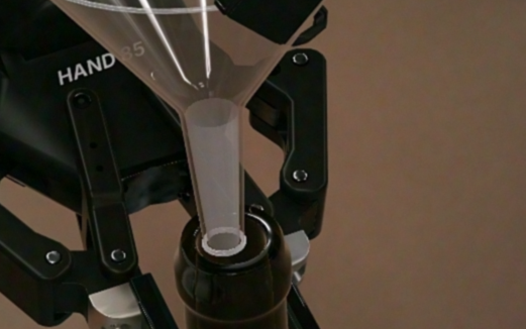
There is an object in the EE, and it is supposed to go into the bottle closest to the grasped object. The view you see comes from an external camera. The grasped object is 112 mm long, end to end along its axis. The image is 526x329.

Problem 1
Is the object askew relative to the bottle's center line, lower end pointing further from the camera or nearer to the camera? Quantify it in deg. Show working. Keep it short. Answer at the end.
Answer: Lower end at (224, 244)
50 mm back along its center line: (209, 88)
If it were straight, that would be at (216, 102)
The difference has a component of 15.7 px further from the camera
At about 2.48 px/mm, that's 15.7 / 2.48 = 6.3 mm
Its back end leans asin(6.3 / 50) = 7° that way, so its lower end points nearer to the camera
So: Nearer, 7°

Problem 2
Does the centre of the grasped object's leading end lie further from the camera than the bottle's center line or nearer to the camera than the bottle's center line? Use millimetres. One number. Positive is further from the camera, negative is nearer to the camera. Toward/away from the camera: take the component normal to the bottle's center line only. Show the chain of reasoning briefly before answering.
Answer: Lower end at (224, 244), bottle at (230, 237)
Gap along the axis ≈ 4.0 mm
Pushed straight in, it lands at (224, 254)
Its miss has a component of 16.5 px nearer to the camera
Scale that way ≈ 2.53 px/mm
Offset = 16.5 / 2.53 = 6.5 mm
So: -6.5
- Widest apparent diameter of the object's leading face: 45 px
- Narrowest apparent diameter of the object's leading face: 27 px
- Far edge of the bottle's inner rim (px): (229, 212)
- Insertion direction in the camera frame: [0.04, 0.75, 0.66]
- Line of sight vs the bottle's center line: 46°
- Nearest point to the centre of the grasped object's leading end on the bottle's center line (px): (230, 227)
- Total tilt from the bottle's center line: 8°
